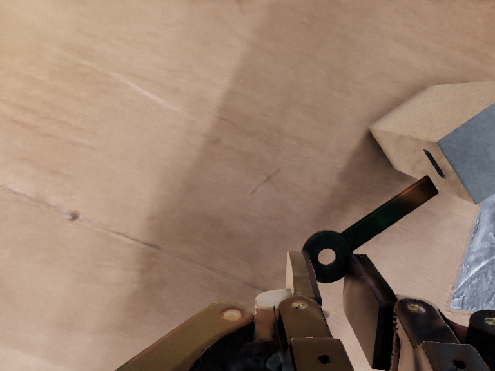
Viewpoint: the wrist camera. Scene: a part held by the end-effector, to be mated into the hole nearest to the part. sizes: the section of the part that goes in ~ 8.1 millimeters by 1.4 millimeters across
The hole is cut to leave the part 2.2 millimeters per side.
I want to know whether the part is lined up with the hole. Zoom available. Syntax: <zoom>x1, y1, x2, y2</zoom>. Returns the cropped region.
<zoom>345, 130, 495, 280</zoom>
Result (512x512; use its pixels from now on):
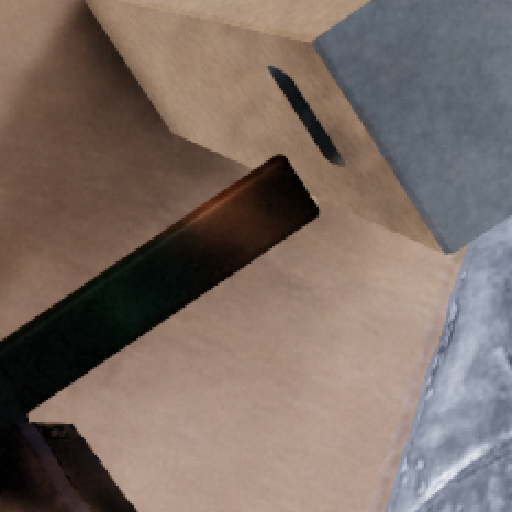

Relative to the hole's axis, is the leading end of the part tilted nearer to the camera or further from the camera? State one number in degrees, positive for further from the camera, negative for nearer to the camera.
-1

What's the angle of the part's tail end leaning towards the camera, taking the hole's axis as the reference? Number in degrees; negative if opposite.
-1

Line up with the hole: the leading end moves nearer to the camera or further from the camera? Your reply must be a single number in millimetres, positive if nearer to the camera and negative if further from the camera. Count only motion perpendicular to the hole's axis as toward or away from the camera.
+2.7

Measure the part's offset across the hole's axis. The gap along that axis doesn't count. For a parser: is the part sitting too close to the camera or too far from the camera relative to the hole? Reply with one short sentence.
It is too far from the camera.
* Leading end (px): (303, 182)
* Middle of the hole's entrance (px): (306, 116)
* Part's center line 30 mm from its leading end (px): (60, 350)
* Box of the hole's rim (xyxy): [268, 64, 345, 166]
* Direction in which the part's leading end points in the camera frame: [0.80, -0.58, -0.11]
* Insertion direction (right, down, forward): [0.82, -0.57, -0.09]
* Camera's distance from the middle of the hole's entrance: 17.4 cm
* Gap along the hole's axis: 3.6 mm
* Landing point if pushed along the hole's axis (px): (333, 162)
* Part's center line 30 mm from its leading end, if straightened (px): (57, 347)
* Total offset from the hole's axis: 5.9 mm
